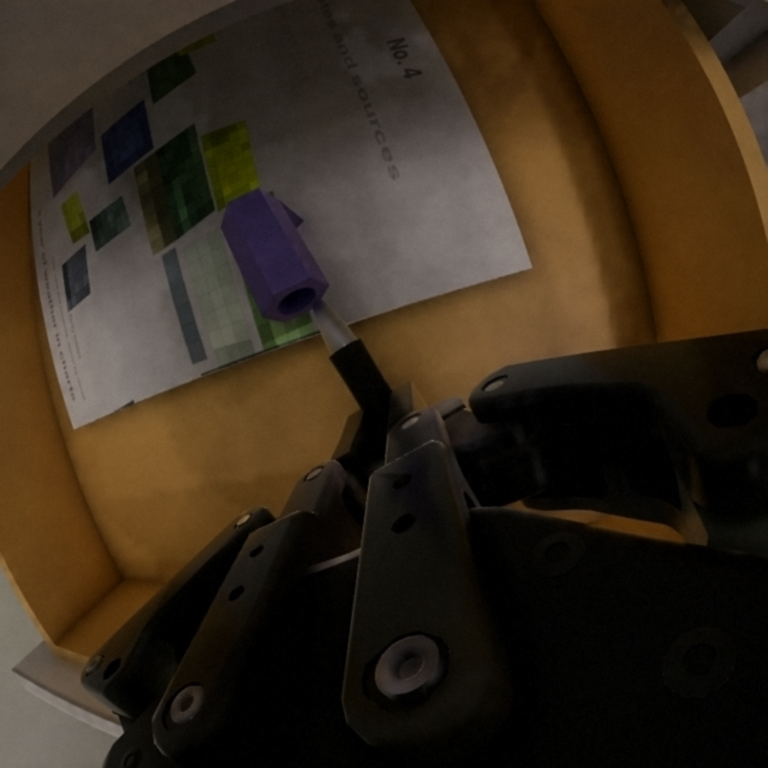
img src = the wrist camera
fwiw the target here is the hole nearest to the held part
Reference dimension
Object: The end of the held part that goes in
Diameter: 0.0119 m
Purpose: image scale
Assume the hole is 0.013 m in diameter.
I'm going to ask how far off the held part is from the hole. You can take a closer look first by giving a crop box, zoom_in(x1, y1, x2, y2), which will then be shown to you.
zoom_in(240, 220, 440, 420)
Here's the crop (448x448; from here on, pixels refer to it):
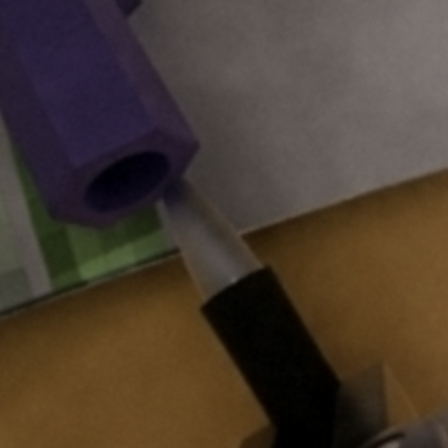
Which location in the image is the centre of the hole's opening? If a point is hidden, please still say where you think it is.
[126, 182]
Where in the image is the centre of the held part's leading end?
[172, 183]
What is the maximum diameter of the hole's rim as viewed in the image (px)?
96 px
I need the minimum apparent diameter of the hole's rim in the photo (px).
45 px
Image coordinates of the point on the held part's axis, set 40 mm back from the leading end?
[322, 429]
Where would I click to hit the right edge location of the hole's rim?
[169, 159]
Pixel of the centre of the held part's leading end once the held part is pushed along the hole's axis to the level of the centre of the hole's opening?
[168, 176]
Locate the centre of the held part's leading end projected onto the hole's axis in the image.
[131, 190]
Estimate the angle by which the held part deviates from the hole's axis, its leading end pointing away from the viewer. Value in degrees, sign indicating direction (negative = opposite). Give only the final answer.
-14
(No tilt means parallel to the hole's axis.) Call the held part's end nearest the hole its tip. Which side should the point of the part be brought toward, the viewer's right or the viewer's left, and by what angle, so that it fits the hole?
The viewer's right, 2°
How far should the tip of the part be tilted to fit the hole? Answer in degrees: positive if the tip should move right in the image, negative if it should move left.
+2°
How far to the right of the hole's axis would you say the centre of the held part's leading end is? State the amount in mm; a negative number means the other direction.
5.4
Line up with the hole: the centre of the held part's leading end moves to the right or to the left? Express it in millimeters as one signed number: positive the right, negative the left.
-5.4
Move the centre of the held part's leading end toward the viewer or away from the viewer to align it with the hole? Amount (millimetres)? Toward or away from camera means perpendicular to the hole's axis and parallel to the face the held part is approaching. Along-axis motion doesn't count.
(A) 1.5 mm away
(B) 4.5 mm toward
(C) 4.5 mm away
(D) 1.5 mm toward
B
